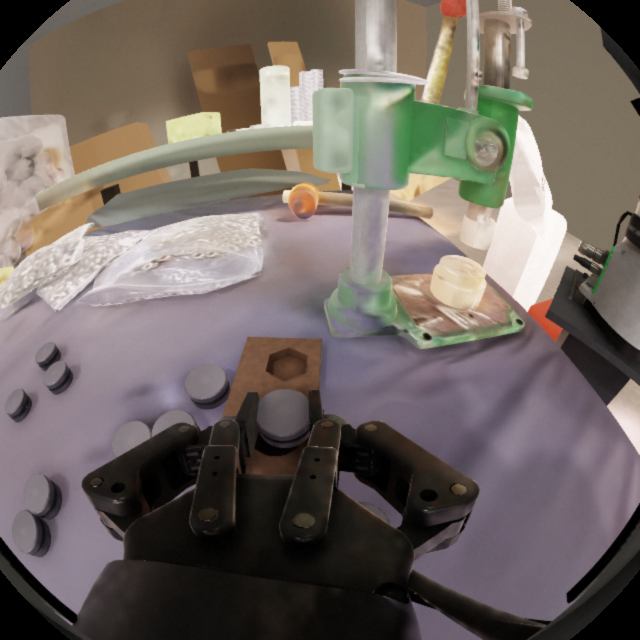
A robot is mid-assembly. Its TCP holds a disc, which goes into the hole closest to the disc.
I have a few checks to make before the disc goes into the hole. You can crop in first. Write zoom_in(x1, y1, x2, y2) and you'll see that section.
zoom_in(210, 360, 340, 490)
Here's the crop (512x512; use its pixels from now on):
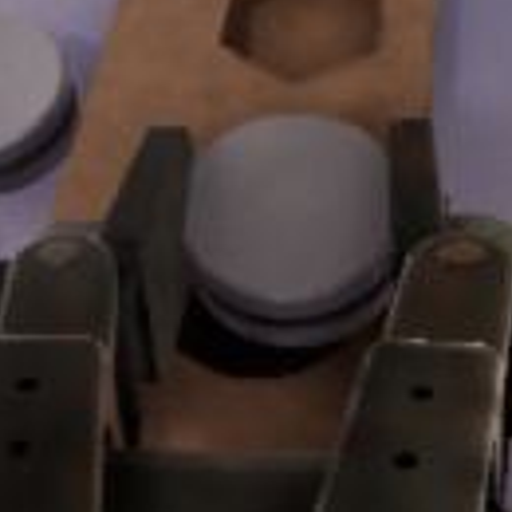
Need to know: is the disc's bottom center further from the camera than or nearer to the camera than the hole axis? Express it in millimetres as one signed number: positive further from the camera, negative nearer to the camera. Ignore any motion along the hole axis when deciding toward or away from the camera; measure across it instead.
1
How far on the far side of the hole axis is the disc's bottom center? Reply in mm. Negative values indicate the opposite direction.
1
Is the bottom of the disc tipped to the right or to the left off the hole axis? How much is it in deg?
1 deg left
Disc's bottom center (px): [298, 256]
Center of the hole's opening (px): [260, 280]
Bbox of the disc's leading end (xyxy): [192, 173, 405, 349]
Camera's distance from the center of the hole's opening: 18.0 cm
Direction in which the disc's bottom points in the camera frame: [0.00, 0.81, 0.59]
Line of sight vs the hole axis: 29 deg
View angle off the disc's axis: 33 deg
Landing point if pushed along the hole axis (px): [300, 268]
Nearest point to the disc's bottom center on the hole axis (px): [257, 269]
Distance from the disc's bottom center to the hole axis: 7 mm
